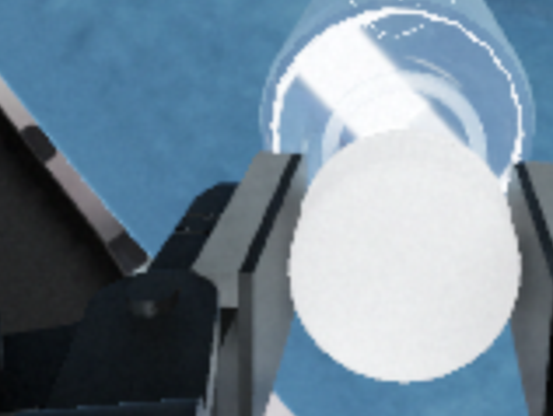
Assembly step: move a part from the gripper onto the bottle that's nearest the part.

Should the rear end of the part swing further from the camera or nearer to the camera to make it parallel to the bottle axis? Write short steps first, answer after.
If it were straight, the part would be seen about 27° from end-on
It's seen about 22° from end-on
Its rear end leans 27 - 22 = 5° nearer to the camera, so its leading end points further from the camera
So: further
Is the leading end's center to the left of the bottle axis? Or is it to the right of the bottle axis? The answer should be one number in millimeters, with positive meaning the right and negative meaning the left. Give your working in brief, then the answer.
Leading end at (405, 231), bottle at (404, 155)
Gap along the axis ≈ 30.6 mm
Pushed straight on, it lands at (405, 155)
Its miss has a component of 1.8 px to the right
Scale that way ≈ 5.29 px/mm
Offset = 1.8 / 5.29 = 0.3 mm
So: +0.3
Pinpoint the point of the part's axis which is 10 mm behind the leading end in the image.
(405, 259)
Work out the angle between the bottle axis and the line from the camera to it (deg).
22
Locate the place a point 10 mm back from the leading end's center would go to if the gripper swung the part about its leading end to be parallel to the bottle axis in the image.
(405, 265)
